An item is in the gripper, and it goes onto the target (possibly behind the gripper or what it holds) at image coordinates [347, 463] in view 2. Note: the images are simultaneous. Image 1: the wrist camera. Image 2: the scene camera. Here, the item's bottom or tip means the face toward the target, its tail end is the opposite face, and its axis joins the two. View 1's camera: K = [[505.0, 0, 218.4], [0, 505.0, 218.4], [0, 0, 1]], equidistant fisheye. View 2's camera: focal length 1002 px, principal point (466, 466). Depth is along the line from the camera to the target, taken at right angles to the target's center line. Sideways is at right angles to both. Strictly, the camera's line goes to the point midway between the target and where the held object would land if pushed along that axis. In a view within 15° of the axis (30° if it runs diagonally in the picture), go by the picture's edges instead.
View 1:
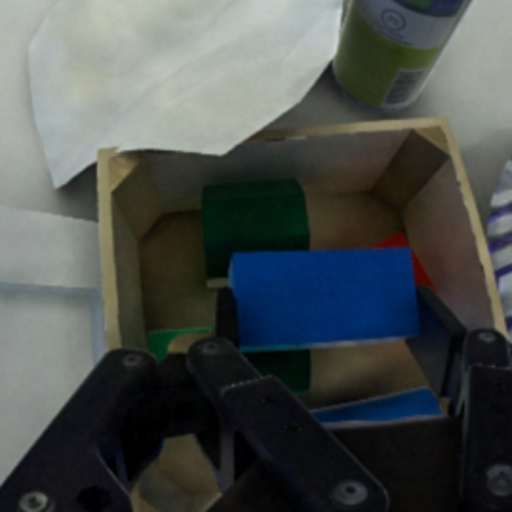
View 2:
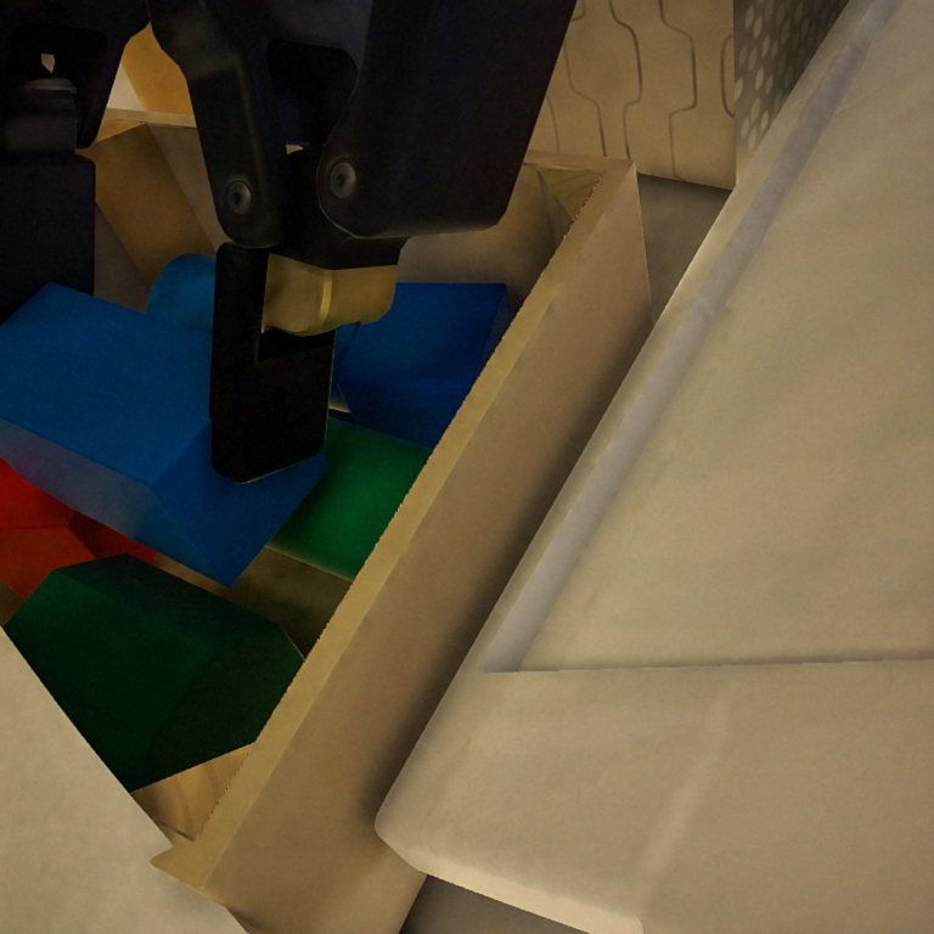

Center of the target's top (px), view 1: (229, 360)
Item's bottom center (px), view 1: (310, 309)
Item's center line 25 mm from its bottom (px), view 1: (326, 297)
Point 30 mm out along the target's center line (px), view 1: (233, 354)
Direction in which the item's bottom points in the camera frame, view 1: [-0.03, 0.32, 0.95]
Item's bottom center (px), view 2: (171, 476)
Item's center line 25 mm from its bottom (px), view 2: (105, 385)
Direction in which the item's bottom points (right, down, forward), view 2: [0.23, 0.62, 0.75]
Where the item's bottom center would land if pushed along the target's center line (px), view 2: (176, 482)
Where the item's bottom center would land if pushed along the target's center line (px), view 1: (309, 309)
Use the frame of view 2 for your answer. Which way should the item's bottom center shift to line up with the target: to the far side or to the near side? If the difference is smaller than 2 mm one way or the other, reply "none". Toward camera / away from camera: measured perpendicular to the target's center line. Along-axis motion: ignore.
Near side
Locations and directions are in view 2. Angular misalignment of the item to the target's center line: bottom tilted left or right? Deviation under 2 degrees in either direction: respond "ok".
ok
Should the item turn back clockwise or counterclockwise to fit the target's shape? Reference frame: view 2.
counterclockwise
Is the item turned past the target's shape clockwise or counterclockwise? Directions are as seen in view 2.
clockwise
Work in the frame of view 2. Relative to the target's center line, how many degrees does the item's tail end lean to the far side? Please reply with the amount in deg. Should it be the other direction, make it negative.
1
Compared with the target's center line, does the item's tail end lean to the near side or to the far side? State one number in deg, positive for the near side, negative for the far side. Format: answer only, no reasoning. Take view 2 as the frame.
-1
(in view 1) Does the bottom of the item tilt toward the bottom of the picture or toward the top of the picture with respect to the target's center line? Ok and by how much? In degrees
Up, 1 degree
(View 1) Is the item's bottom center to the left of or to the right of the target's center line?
Right
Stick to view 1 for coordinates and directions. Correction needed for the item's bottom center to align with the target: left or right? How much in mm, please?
Left, 29.2 mm
